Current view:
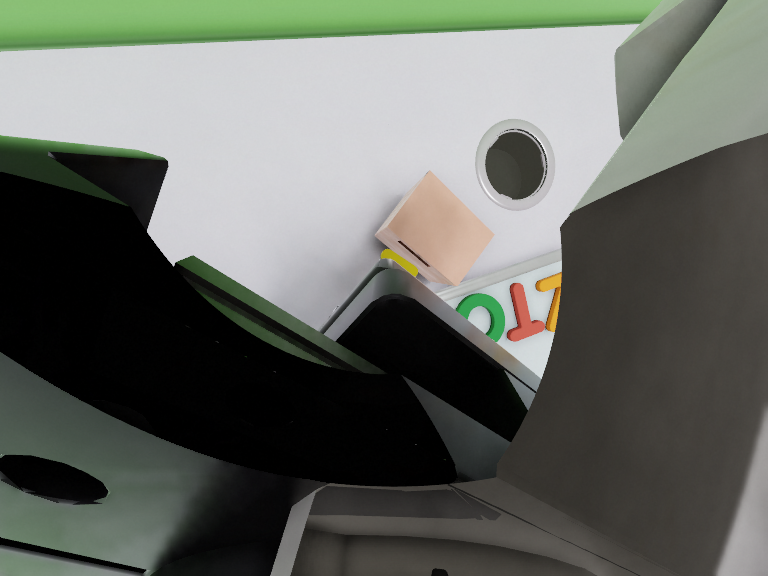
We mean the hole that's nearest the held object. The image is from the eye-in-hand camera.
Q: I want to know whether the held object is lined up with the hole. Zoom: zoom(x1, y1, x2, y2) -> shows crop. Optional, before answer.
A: zoom(360, 200, 460, 300)
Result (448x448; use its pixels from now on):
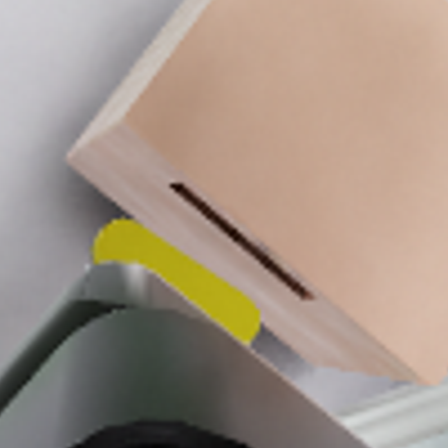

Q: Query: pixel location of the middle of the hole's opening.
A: (243, 242)

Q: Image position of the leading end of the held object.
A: (193, 262)

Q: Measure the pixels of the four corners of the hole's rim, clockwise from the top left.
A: (167, 185), (179, 180), (318, 299), (302, 298)

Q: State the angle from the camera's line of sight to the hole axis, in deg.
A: 76

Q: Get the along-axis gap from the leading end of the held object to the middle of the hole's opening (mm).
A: 7.3

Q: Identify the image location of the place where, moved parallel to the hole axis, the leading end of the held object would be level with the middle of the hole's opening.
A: (227, 215)

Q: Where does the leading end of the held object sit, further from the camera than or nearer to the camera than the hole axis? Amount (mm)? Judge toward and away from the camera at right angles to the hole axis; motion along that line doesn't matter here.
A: Hard to tell from this view: probably between 7.0 mm nearer and 3.0 mm further. I'd look again from closer, or from another side.

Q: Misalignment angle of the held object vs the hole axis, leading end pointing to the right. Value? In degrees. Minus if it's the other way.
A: -4

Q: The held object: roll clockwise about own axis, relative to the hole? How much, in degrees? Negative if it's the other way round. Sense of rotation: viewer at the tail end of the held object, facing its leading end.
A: -7

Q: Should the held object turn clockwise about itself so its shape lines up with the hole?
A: yes

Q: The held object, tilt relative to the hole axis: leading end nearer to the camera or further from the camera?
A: further
